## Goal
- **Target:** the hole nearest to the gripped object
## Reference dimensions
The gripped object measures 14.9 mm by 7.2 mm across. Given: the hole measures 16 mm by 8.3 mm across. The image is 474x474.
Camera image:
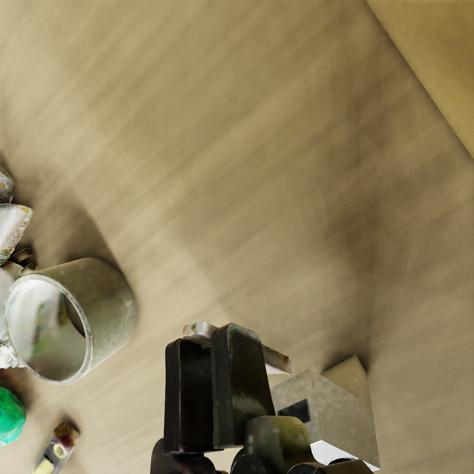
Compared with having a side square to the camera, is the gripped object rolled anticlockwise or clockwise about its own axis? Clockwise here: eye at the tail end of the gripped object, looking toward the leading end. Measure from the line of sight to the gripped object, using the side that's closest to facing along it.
anticlockwise
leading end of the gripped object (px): [278, 367]
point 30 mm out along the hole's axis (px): [243, 390]
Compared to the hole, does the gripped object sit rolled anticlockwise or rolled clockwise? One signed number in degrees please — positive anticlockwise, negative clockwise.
-16
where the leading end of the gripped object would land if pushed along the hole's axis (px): [294, 376]
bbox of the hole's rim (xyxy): [278, 400, 308, 429]
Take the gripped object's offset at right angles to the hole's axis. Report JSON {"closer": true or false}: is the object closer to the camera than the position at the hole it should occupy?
{"closer": false}
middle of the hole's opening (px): [293, 415]
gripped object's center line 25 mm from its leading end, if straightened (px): [239, 344]
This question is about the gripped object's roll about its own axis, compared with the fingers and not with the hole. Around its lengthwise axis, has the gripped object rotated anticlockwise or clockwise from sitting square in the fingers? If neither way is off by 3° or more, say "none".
clockwise
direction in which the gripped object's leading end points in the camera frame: [0.67, 0.50, 0.55]
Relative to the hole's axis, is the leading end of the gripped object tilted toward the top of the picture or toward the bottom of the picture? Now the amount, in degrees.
5° up
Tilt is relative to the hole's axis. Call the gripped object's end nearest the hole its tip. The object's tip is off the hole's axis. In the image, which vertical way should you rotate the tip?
Down
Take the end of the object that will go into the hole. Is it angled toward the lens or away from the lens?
Away from the lens
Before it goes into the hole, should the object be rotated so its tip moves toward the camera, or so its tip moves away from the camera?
It should be rotated so its tip moves toward the camera.
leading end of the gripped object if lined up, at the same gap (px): [275, 407]
